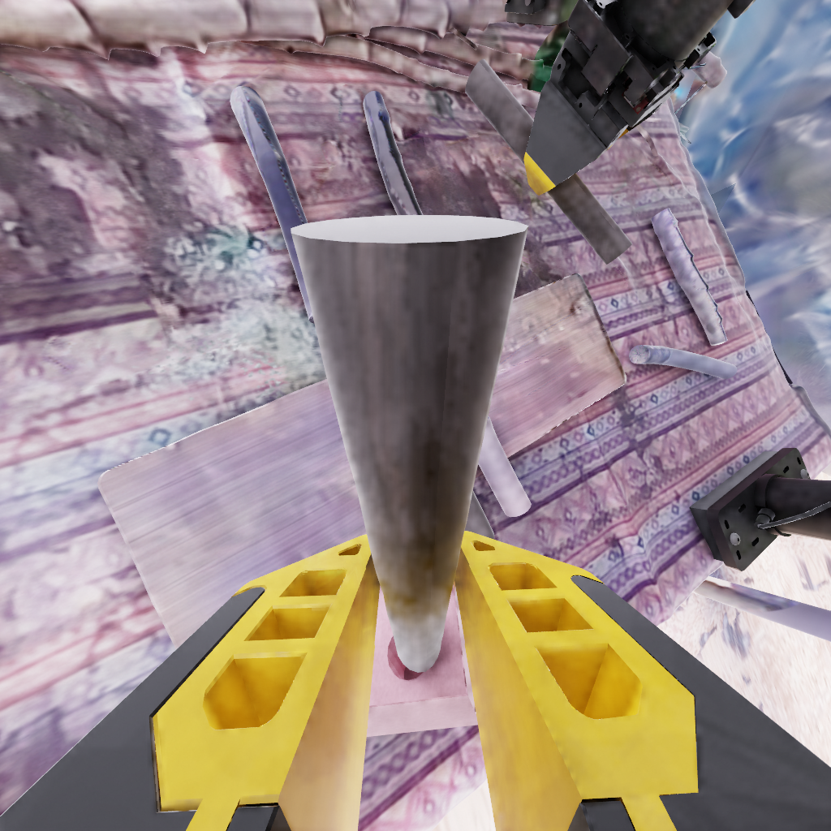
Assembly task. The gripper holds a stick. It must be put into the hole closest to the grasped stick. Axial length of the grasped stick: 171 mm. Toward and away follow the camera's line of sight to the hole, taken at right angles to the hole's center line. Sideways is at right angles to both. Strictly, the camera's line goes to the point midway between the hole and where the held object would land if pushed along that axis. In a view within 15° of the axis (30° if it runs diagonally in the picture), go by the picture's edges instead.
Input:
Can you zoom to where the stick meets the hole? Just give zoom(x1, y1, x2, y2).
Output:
zoom(290, 480, 530, 720)
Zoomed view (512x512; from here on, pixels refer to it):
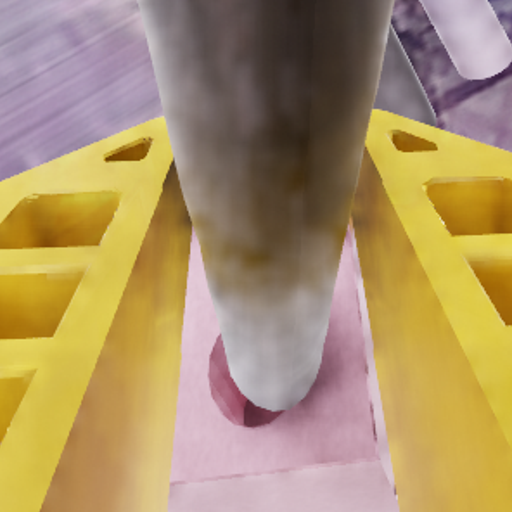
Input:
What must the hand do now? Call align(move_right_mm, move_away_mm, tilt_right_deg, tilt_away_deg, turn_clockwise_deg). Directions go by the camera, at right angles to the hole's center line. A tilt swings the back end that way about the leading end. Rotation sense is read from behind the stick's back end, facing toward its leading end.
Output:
align(-5.2, 3.4, -5, 19, 0)
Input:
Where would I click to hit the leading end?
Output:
[274, 347]
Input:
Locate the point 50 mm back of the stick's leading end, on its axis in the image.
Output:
[272, 281]
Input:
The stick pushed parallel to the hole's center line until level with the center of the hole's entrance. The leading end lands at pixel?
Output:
[280, 359]
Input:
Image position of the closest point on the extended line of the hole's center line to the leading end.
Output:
[248, 350]
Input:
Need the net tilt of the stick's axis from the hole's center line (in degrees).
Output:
19 degrees
